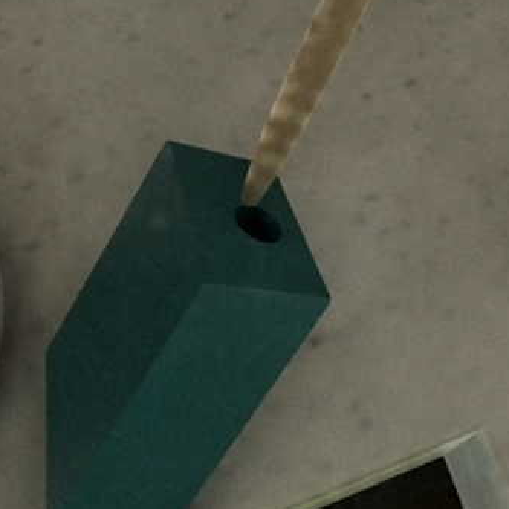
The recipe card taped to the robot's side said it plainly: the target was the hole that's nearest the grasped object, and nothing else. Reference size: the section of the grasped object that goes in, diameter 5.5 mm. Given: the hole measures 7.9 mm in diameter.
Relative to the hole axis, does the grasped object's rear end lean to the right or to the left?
left
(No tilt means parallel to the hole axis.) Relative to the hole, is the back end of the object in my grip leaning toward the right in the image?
No
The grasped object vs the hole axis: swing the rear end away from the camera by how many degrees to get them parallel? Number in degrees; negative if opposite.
9
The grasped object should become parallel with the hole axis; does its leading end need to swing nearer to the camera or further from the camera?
nearer
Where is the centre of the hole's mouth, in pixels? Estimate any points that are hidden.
(258, 223)
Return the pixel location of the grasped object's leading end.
(247, 202)
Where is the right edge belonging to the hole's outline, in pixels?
(281, 237)
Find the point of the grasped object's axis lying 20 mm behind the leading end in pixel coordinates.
(299, 96)
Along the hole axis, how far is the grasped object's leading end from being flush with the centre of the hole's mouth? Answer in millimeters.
2.1 mm
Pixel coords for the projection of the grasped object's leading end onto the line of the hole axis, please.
(265, 212)
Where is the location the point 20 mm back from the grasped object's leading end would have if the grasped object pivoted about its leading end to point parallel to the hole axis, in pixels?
(315, 94)
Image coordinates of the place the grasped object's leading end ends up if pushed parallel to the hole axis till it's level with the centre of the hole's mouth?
(241, 212)
